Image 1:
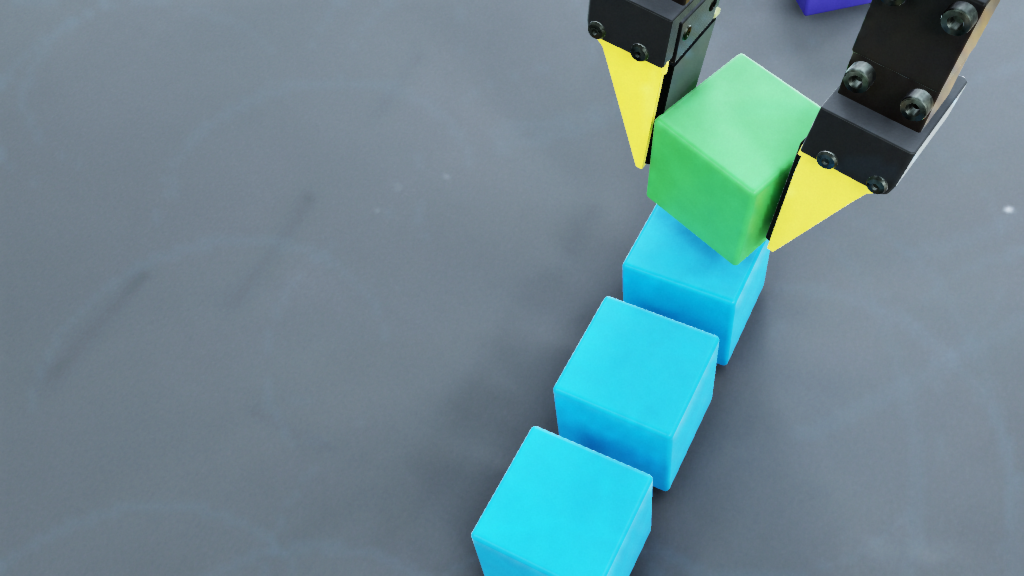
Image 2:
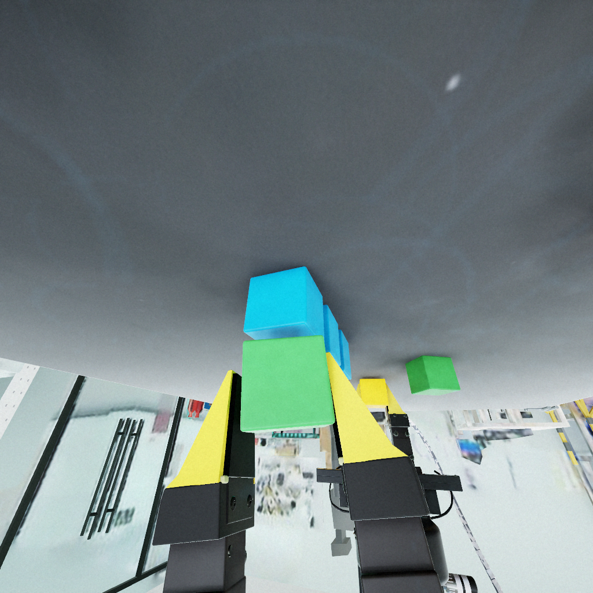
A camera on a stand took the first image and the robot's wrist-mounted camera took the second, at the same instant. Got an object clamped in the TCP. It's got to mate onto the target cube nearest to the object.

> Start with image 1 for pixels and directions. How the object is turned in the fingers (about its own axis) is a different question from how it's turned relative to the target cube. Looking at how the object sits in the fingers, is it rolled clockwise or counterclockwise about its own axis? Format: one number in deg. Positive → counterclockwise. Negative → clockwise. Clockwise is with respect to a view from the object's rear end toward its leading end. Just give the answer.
-12
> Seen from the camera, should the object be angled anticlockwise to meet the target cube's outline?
Yes
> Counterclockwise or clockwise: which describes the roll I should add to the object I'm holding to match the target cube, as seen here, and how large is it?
Counterclockwise, 20°.
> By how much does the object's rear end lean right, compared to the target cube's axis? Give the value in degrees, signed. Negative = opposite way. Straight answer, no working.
4
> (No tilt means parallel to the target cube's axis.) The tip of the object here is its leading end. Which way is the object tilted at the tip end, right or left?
Left
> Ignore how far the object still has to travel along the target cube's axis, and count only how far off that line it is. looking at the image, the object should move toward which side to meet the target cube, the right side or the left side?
the left side
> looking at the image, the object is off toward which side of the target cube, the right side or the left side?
the right side
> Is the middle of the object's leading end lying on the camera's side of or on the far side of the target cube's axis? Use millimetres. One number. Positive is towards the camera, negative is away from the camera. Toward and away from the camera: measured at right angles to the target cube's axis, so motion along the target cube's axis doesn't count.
-8.0
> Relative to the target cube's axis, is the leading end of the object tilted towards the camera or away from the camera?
Away
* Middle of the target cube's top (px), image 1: x=699, y=240
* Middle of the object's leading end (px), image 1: x=729, y=197
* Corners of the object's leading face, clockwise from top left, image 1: x=644, y=196, x=724, y=131, x=815, y=198, x=735, y=269
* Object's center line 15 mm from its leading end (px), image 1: x=738, y=160
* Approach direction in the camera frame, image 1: [0.10, 0.58, 0.81]
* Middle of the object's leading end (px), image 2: x=285, y=349
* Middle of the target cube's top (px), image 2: x=286, y=339
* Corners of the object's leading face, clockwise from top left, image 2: x=242, y=339, x=323, y=333, x=317, y=356, x=254, y=361
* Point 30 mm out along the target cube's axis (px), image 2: x=283, y=408
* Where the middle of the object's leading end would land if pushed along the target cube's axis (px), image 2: x=285, y=331
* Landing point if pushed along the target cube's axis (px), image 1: x=727, y=218
